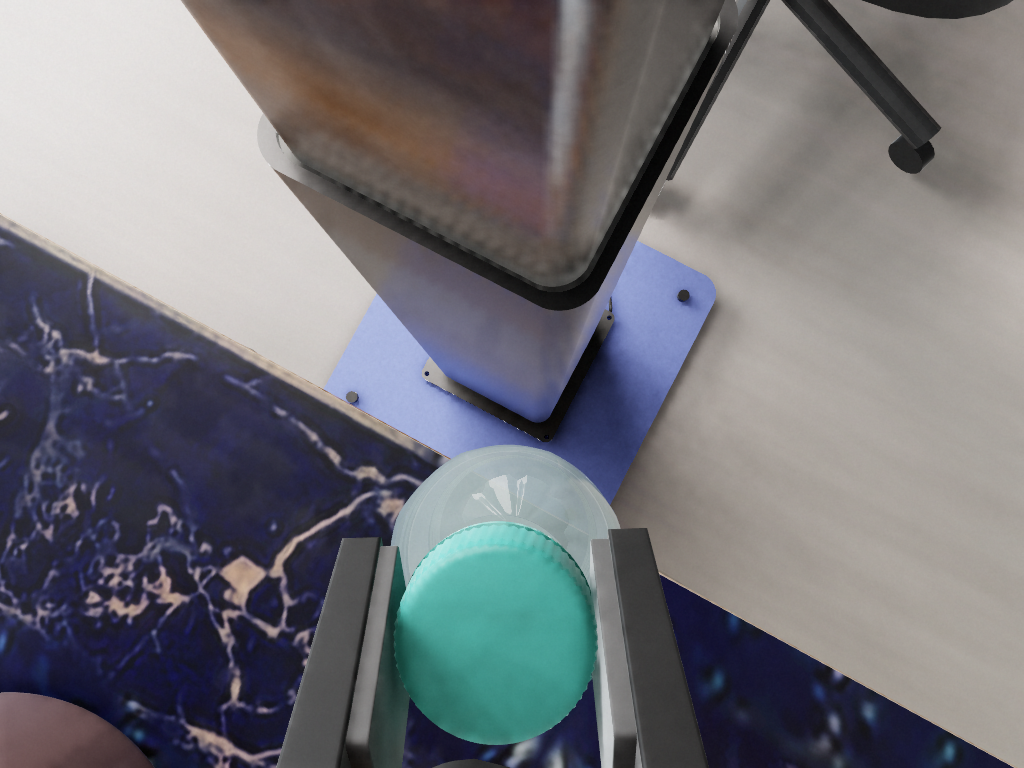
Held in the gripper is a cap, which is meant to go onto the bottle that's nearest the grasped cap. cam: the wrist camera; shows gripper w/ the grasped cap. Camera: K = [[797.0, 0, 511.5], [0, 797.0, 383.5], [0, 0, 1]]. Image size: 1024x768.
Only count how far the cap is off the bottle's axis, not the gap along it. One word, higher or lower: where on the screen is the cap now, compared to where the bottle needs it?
lower

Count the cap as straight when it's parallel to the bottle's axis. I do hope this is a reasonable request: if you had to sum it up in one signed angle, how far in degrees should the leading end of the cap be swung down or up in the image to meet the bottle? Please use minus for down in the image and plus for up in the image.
-5°

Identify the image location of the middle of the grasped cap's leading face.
(498, 615)

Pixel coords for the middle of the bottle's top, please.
(499, 596)

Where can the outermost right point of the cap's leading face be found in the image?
(593, 615)

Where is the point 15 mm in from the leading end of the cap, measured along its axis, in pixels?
(495, 641)

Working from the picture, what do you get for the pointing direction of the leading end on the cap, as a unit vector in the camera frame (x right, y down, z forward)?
[0.02, 0.02, 1.00]

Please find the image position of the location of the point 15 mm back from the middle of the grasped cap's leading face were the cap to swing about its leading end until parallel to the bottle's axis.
(495, 632)

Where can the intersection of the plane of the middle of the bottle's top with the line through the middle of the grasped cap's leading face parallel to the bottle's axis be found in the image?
(502, 600)
